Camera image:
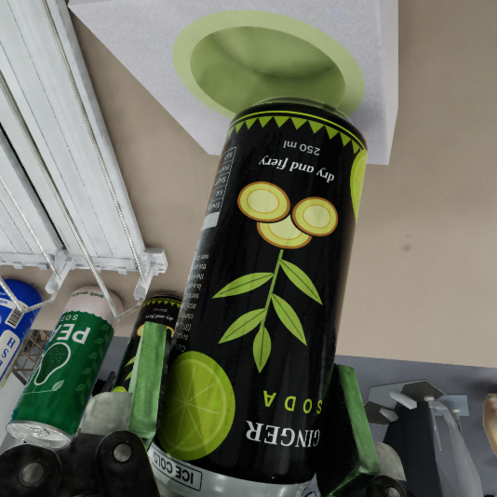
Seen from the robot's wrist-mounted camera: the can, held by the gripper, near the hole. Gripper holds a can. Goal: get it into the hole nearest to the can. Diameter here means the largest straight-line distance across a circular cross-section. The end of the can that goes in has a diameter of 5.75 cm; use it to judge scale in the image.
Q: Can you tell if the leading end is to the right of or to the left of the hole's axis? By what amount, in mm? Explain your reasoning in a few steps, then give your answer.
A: Leading end at [299, 130], hole at [266, 84]
Gap along the axis ≈ 6.6 mm
Pushed straight in, it lands at [302, 115]
Its miss has a component of 41.9 px to the right
Scale that way ≈ 2.5 px/mm
Offset = 41.9 / 2.5 = 16.8 mm
Answer: Right, 16.8 mm
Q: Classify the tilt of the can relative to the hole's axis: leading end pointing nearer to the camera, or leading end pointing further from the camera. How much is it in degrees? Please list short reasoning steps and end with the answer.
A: If it were straight, the can would be seen about 63° from end-on
It's seen about 59° from end-on
Its tail end leans 63 - 59 = 4° nearer to the camera, so its leading end points further from the camera
Answer: Further, 4 degrees
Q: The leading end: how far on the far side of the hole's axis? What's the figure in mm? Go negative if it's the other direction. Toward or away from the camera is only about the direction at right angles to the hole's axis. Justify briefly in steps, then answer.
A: Leading end at [299, 130], hole at [266, 84]
Gap along the axis ≈ 6.6 mm
Pushed straight in, it lands at [302, 115]
Its miss has a component of 22.7 px further from the camera
Scale that way ≈ 1.36 px/mm
Offset = 22.7 / 1.36 = 16.7 mm
Answer: 16.7
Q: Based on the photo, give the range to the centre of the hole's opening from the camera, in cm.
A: 16.3 cm
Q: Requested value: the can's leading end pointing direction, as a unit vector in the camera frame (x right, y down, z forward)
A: [0.22, -0.94, 0.25]
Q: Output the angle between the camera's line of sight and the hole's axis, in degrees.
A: 58 degrees
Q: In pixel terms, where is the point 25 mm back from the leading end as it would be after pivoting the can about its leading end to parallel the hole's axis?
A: [287, 186]
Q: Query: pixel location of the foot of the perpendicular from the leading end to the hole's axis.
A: [262, 100]
